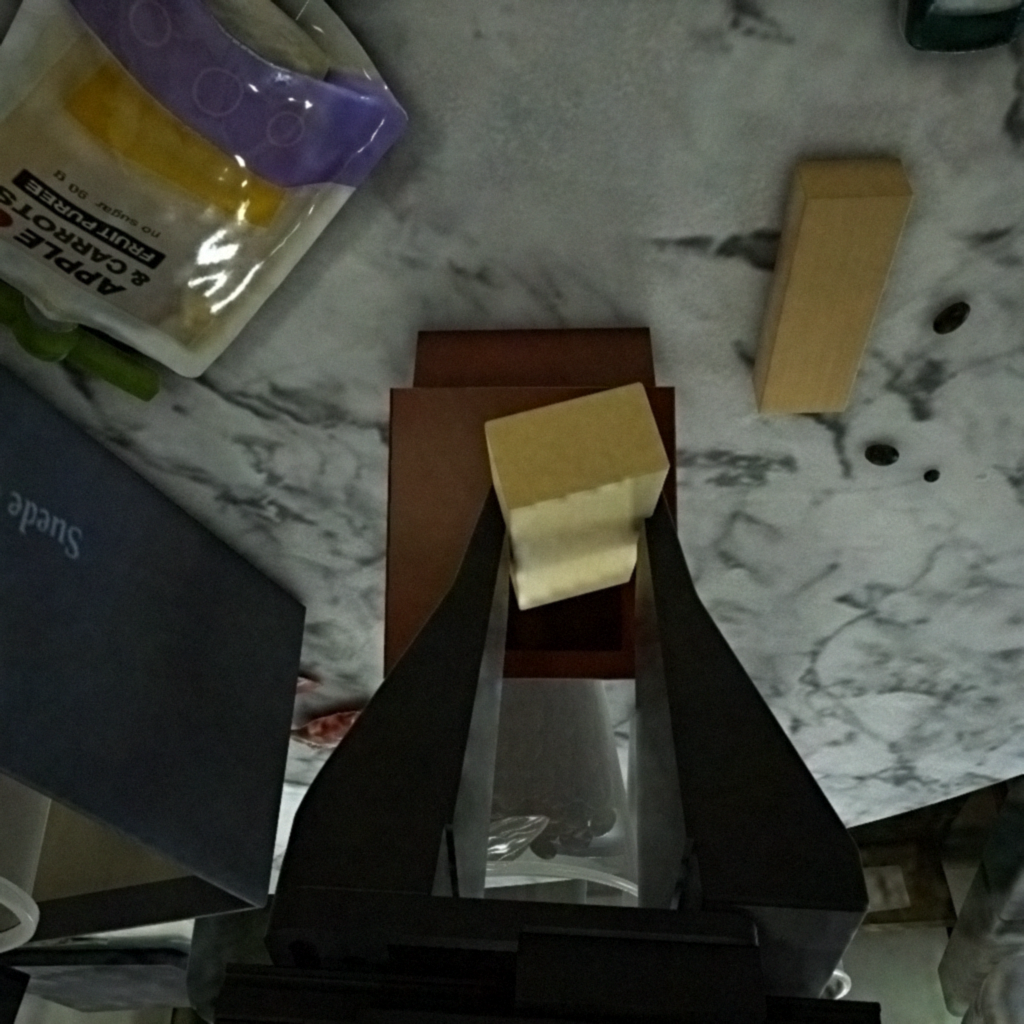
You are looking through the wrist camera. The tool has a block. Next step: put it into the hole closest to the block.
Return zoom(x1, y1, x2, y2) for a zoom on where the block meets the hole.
zoom(400, 400, 750, 750)
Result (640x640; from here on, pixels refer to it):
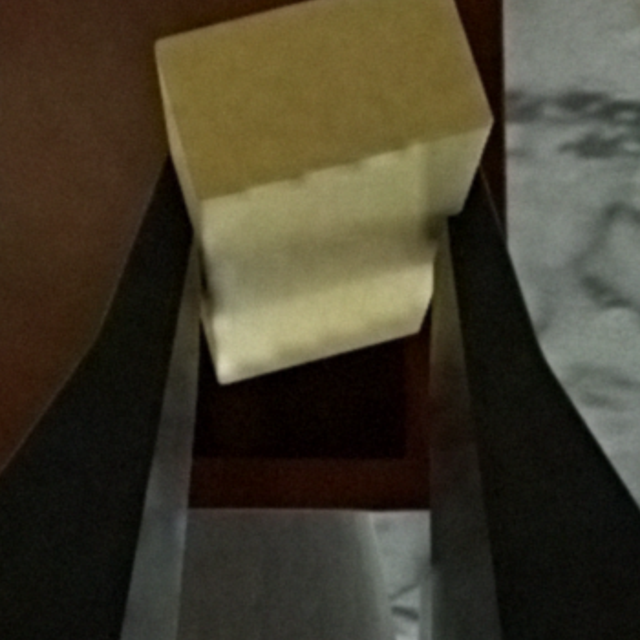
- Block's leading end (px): (303, 302)
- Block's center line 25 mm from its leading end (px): (308, 245)
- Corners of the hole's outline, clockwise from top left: (172, 292), (420, 292), (422, 458), (170, 457)
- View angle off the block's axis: 14 degrees
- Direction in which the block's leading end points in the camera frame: [0.03, 0.30, 0.95]

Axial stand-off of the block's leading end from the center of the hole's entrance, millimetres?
Unclear from nearly end-on: roughly 0 to 15 mm. A side view would help.
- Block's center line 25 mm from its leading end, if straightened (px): (307, 281)
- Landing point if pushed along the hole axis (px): (303, 306)

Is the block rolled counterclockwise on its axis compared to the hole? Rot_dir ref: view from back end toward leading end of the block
Yes

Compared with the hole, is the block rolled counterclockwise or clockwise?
Counterclockwise

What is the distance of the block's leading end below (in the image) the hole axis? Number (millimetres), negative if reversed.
-8

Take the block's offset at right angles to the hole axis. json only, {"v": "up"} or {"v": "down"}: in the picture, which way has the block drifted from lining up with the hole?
{"v": "up"}

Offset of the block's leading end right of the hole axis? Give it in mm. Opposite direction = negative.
1

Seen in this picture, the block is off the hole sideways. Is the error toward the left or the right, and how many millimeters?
Toward the right, 1 mm

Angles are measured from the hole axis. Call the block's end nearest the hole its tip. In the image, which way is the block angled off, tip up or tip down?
Tip down

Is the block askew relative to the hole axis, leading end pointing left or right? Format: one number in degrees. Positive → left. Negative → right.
0

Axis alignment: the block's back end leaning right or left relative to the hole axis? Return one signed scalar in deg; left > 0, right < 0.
0

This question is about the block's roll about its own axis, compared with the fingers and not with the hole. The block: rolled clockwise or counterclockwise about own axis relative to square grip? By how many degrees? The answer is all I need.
18 degrees counterclockwise
